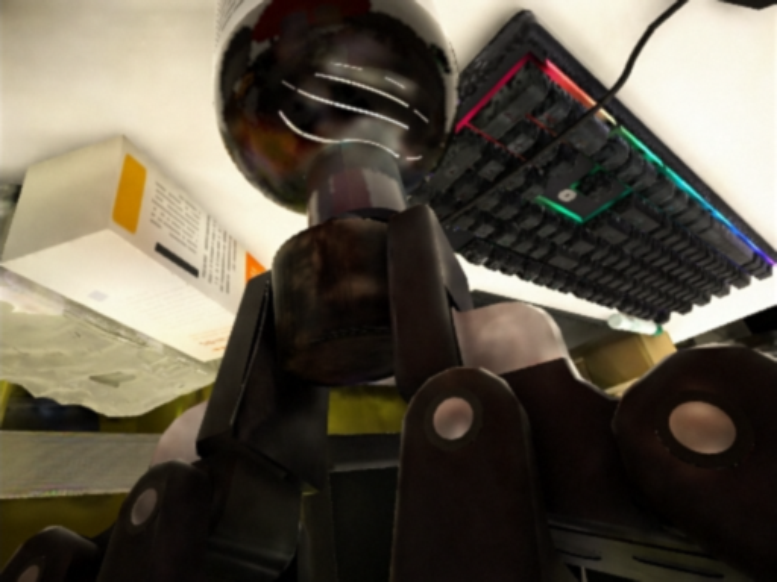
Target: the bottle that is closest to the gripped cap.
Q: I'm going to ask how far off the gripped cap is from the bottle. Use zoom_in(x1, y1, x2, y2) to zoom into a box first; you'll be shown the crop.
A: zoom_in(170, 90, 480, 400)
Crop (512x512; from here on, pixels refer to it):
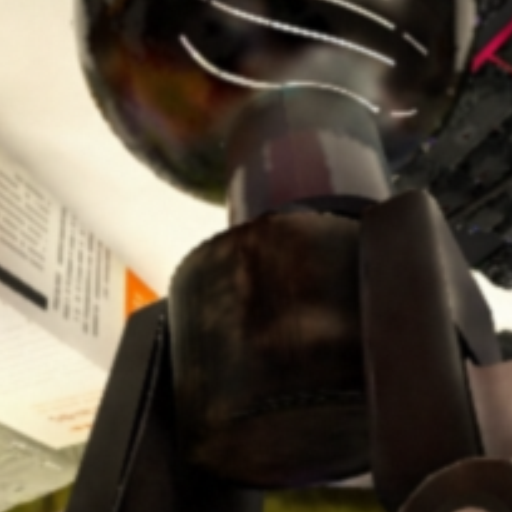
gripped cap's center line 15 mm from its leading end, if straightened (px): (305, 404)
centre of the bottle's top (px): (320, 253)
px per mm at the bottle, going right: 8.1
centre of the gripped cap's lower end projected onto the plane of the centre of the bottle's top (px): (281, 245)
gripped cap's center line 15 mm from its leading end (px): (305, 403)
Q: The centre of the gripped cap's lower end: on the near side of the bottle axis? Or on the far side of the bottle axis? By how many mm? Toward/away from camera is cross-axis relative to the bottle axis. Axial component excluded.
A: 2.9 mm to the near side
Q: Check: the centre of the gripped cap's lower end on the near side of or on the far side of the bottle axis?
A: near side
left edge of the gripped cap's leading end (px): (170, 304)
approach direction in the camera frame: [-0.17, -0.87, 0.47]
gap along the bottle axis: 5.9 mm
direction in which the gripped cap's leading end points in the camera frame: [-0.17, -0.86, 0.48]
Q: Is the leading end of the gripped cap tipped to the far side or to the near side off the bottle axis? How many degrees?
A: 0.9 degrees to the far side
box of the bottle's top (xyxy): [230, 193, 409, 301]
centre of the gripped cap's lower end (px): (287, 286)
